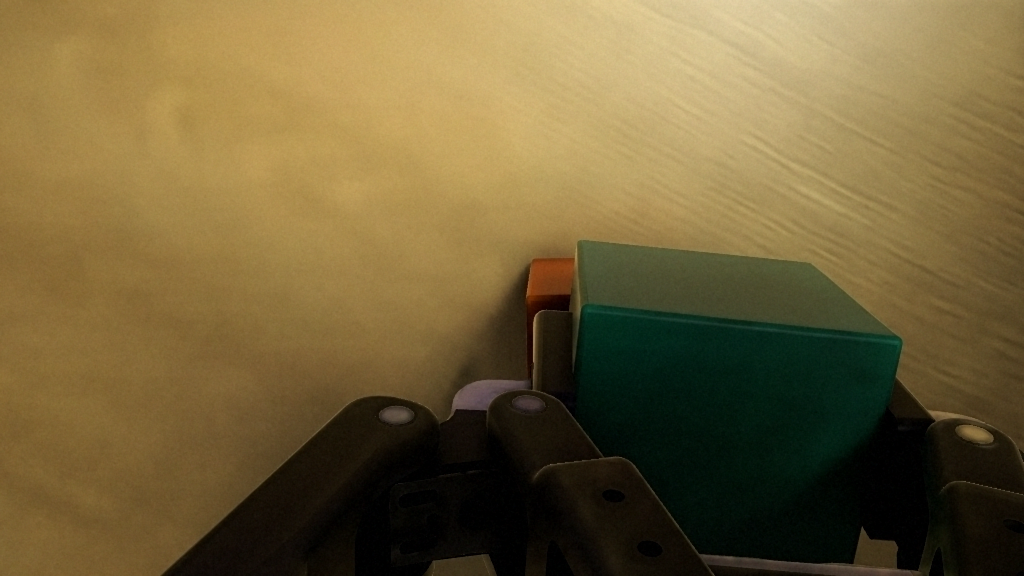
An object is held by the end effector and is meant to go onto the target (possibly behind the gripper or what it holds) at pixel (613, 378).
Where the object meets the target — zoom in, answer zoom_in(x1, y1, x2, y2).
zoom_in(390, 60, 900, 570)
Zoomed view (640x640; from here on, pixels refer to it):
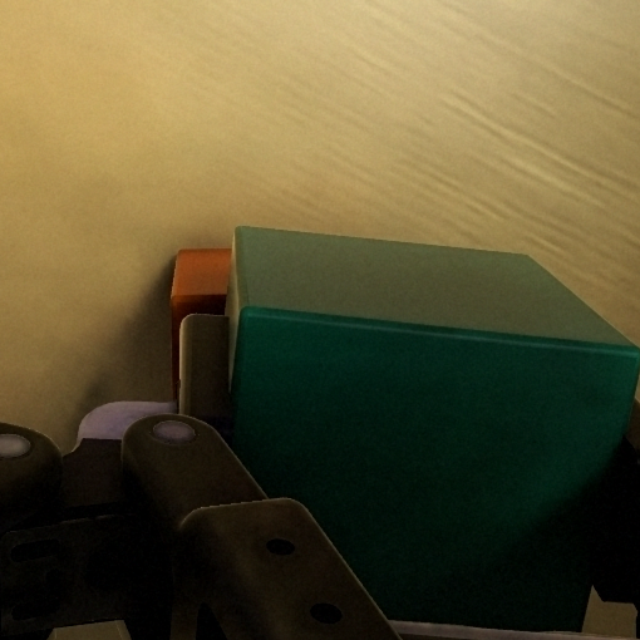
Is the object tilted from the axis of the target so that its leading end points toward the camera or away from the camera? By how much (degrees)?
Toward, 1 deg
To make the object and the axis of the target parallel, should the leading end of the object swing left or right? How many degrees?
0 deg
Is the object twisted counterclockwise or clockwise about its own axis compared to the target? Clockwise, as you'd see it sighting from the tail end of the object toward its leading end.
Clockwise
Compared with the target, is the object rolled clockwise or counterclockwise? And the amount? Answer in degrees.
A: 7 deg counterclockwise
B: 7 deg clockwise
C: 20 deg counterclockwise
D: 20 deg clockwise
B
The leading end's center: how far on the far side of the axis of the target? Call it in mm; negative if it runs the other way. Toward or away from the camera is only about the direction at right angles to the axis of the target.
-1.1
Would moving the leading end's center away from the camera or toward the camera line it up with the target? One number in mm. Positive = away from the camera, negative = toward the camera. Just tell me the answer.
1.1
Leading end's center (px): (361, 379)
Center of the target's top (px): (280, 399)
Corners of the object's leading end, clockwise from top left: (234, 223), (531, 253), (480, 525), (203, 495)
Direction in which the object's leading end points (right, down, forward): [0.05, -0.26, 0.97]
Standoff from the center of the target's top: 3.1 mm
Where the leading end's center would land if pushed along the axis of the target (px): (358, 373)
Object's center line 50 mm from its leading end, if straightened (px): (410, 506)
